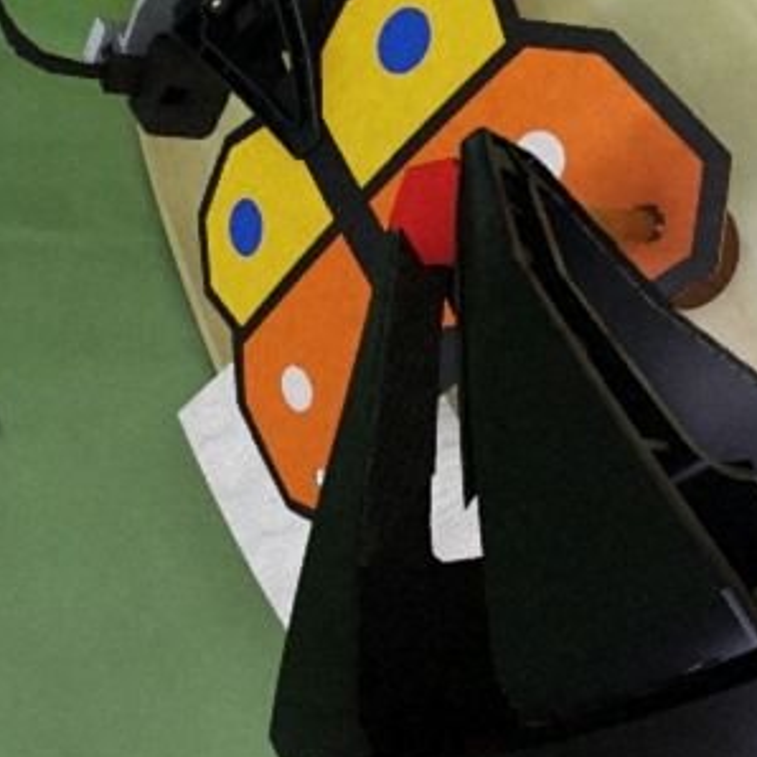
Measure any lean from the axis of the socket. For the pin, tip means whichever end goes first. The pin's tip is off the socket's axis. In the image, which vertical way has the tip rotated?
Down
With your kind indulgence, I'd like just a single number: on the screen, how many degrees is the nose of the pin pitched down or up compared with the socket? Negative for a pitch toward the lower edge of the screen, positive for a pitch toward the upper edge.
-2°
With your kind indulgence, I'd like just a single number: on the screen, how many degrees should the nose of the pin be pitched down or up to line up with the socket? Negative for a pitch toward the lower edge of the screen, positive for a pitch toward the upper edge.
+2°
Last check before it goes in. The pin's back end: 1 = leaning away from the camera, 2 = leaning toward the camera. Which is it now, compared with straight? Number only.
1
